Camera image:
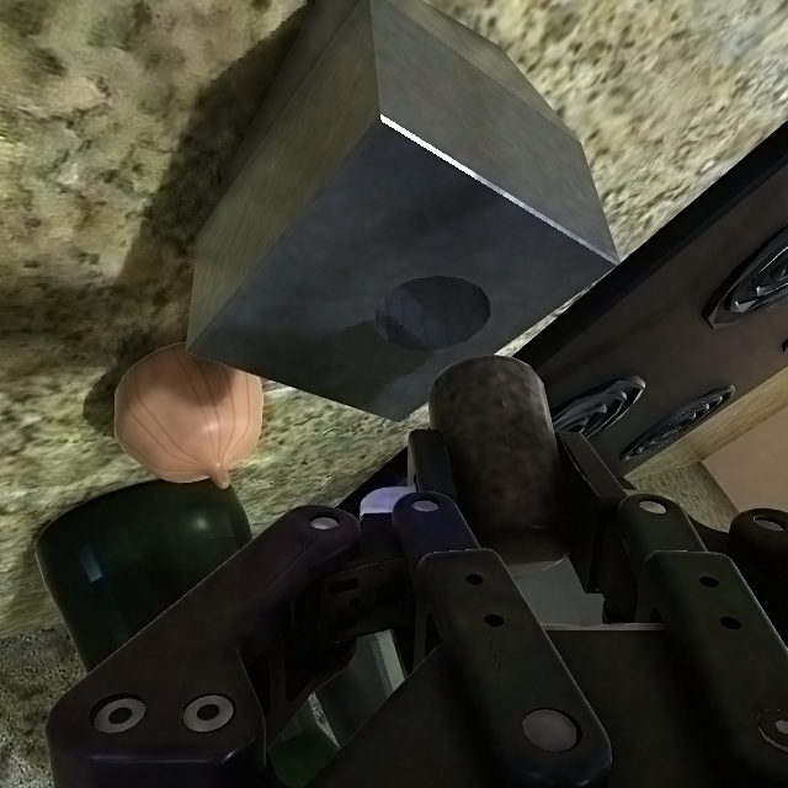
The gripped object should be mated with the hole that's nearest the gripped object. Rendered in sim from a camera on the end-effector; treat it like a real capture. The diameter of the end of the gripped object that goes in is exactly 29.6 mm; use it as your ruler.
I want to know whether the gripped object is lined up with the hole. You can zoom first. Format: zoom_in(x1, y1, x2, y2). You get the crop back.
zoom_in(180, 140, 660, 620)
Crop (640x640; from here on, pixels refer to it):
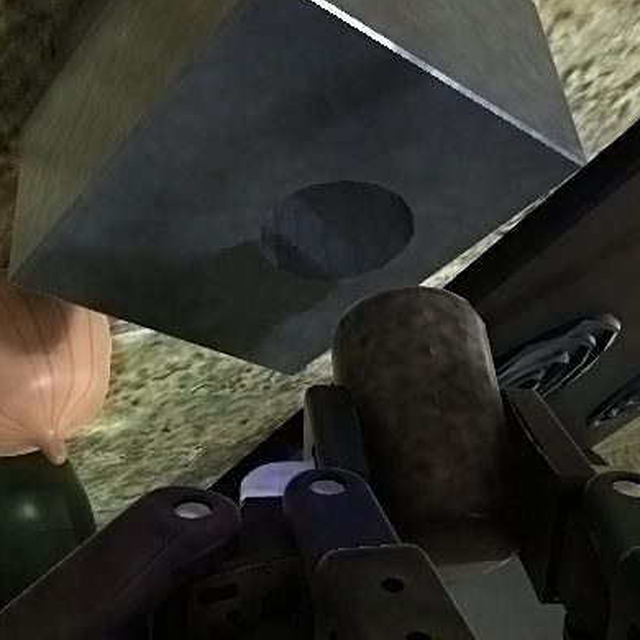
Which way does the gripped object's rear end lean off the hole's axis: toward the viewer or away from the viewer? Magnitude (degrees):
2° toward
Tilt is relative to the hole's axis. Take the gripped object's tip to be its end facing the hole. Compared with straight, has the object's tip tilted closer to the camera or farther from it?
Farther from the camera.
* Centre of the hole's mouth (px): (336, 233)
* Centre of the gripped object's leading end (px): (404, 324)
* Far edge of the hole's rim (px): (344, 279)
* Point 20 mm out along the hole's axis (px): (346, 313)
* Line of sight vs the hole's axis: 51°
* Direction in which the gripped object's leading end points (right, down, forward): [-0.04, -0.82, 0.57]
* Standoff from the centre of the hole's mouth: 23.5 mm
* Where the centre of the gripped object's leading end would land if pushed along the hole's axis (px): (389, 230)
